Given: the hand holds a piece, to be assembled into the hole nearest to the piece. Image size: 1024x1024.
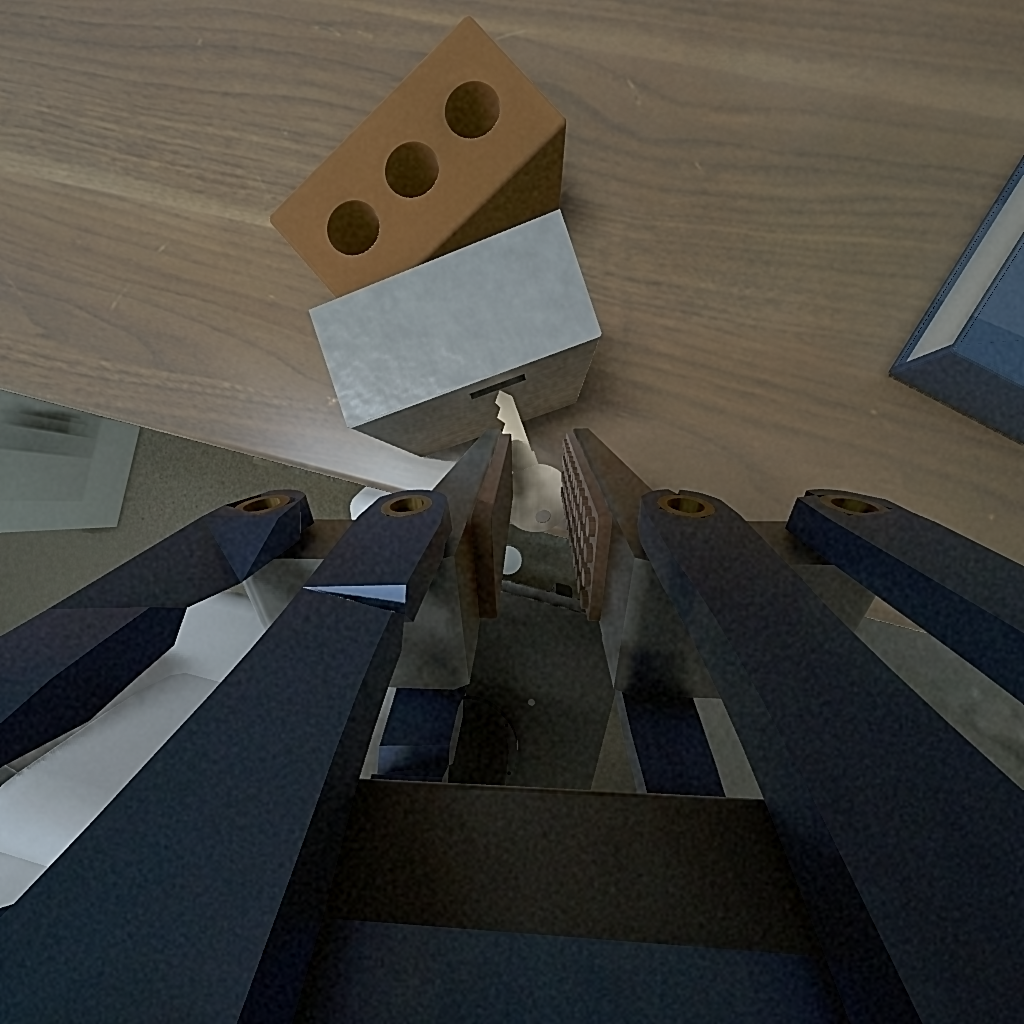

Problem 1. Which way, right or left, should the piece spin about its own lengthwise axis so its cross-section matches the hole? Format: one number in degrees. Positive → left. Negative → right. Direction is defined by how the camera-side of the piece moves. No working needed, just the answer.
1

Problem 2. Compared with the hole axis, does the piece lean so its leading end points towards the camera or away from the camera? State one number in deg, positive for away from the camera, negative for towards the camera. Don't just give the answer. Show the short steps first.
If it were straight, the piece would be seen about 71° from end-on
It's seen about 72° from end-on
Its tail end leans 72 - 71 = 1° away from the camera, so its leading end points towards the camera
So: -1

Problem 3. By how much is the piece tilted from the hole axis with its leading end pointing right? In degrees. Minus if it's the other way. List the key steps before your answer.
Leading end at (500, 391)
30 mm back along its center line: (531, 483)
If it were straight, that would be at (530, 482)
The difference has a component of 0.1 px right
At about 3.22 px/mm, that's 0.1 / 3.22 = 0.0 mm
Its tail end leans asin(0.0 / 30) = 0° that way
So: 0

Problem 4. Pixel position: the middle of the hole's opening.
(497, 386)

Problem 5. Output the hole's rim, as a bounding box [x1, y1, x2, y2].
[468, 373, 526, 399]

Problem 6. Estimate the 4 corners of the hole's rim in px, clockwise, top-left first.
(468, 394), (525, 373), (526, 379), (471, 399)

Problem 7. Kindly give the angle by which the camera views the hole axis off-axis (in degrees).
70 deg

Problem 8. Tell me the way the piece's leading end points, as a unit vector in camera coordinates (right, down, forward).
[-0.32, -0.95, -0.02]

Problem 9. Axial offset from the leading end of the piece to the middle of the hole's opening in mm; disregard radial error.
1.6 mm

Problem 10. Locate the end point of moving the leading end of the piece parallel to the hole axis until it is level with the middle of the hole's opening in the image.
(498, 386)

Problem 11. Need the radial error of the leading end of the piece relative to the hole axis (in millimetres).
0.4 mm
